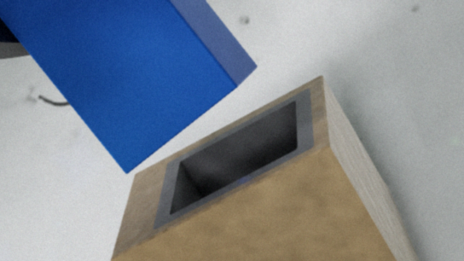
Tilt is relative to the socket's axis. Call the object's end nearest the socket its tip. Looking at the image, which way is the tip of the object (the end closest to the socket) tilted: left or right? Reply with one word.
right
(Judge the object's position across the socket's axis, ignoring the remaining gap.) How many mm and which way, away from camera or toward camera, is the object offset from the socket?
3.6 mm toward the camera.
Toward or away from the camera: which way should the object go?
Away from the camera
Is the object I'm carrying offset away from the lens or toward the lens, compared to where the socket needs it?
It's offset toward the lens.
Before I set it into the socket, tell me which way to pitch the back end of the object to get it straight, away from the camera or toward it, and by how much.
Toward the camera by 13.4°
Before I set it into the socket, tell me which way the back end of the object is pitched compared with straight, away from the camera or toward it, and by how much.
Away from the camera by 13.4°
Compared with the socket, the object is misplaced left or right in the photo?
Left
